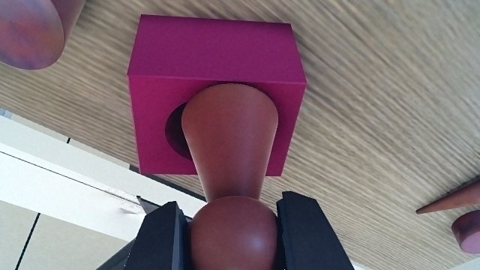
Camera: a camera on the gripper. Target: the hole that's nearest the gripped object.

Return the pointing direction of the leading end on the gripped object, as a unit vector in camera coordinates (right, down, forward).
[-0.05, -0.71, 0.71]
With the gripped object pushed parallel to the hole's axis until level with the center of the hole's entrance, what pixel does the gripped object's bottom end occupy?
(229, 117)
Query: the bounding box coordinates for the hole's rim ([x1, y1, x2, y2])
[164, 96, 261, 164]
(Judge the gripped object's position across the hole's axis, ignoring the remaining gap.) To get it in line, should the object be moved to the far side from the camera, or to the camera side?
To the far side from the camera, 9.0 mm.
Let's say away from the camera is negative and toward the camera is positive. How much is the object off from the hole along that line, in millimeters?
+9.0 mm
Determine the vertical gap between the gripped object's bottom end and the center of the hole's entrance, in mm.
2.1
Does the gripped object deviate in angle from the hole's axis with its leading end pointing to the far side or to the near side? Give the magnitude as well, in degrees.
1 deg to the far side
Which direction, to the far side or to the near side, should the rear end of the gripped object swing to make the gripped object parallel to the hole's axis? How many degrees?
1 deg to the far side
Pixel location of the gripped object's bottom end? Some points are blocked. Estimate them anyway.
(229, 120)
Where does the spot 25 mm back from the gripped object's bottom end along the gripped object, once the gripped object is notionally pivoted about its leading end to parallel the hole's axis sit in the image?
(232, 168)
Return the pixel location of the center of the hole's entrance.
(213, 133)
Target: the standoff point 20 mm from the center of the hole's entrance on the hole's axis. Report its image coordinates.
(213, 169)
